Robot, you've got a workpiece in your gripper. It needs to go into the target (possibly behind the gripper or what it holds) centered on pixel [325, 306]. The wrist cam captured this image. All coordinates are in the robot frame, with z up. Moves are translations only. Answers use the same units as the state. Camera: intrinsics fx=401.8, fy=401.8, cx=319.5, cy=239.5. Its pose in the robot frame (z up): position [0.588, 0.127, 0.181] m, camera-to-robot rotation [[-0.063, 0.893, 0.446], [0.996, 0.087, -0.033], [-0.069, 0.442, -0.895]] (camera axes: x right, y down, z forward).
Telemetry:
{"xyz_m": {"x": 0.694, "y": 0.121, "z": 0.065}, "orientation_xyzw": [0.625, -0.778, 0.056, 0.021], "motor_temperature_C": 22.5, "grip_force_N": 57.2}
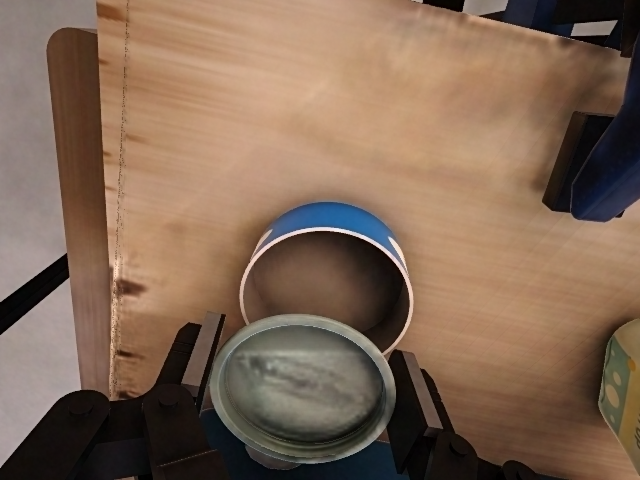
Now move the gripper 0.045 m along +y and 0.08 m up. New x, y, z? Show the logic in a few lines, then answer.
Now at {"x": 0.694, "y": 0.121, "z": 0.065}
Move by {"x": 0.000, "y": 0.045, "z": 0.080}
x: 0.694 + 0.000 = 0.694
y: 0.121 + 0.045 = 0.166
z: 0.065 + 0.080 = 0.145
Final answer: {"x": 0.694, "y": 0.166, "z": 0.145}
